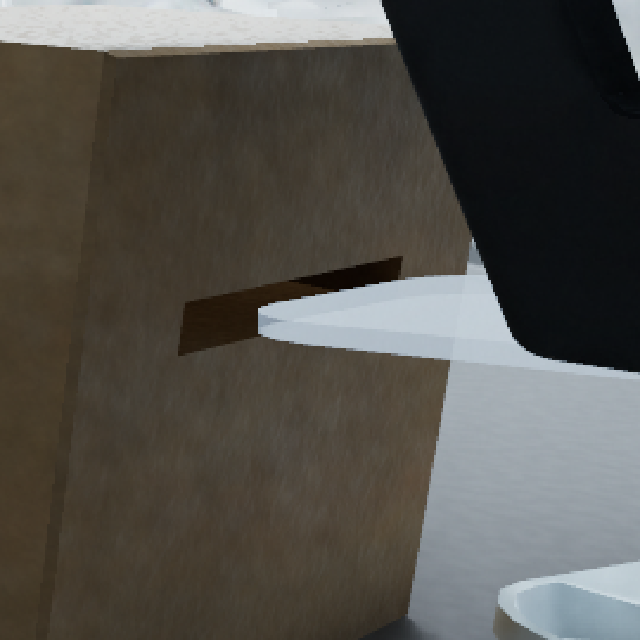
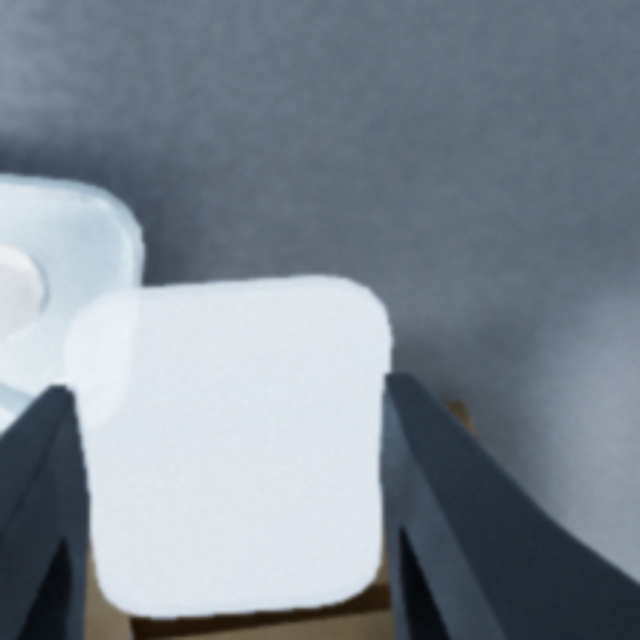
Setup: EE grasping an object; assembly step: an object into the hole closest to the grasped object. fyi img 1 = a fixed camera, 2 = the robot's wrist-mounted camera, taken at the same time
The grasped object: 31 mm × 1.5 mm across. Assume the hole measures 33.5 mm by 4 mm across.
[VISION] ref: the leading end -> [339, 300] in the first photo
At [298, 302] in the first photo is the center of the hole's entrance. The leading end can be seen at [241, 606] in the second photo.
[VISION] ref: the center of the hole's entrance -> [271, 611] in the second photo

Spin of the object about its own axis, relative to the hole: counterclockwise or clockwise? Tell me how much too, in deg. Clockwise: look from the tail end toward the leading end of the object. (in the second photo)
1° counterclockwise
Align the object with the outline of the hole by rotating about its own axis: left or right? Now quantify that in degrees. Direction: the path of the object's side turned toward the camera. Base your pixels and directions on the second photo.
1° left
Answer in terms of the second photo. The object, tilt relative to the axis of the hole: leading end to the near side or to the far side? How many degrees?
8° to the far side
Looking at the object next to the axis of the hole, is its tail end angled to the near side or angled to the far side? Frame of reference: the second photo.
Near side
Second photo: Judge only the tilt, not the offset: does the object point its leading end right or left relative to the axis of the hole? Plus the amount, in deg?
5° left
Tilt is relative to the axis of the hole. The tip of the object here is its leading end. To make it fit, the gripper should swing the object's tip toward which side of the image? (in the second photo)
Right
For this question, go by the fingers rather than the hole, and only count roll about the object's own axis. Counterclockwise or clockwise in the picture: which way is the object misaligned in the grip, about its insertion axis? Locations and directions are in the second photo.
counterclockwise
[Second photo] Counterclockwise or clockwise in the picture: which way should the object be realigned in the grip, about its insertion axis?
clockwise
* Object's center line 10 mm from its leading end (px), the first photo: [475, 312]
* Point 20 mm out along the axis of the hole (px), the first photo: [596, 363]
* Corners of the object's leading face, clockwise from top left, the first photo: [239, 309], [429, 274], [429, 292], [239, 329]
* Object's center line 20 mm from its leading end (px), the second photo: [235, 488]
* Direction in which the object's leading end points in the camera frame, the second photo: [0.04, 0.82, 0.57]
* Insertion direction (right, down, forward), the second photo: [0.14, 0.88, 0.45]
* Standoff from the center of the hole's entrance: 2 mm
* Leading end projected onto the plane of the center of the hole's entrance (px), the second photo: [243, 616]
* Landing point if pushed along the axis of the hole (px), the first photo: [319, 296]
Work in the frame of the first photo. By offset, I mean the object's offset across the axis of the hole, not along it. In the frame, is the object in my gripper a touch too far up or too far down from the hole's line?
up
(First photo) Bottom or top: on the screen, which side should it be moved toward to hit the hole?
bottom
